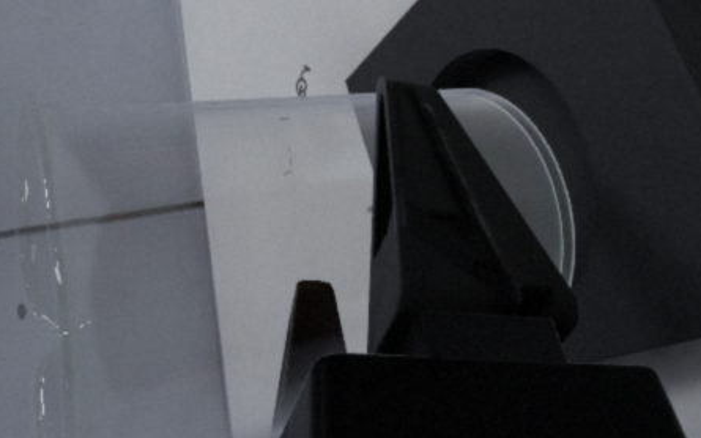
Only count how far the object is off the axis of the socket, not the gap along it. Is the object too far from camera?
No

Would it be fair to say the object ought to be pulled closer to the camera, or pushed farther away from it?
pushed

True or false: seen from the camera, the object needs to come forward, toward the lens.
False

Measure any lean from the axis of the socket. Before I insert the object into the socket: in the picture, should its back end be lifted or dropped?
Dropped

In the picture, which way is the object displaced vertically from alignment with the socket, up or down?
Down

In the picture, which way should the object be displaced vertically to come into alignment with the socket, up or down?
Up
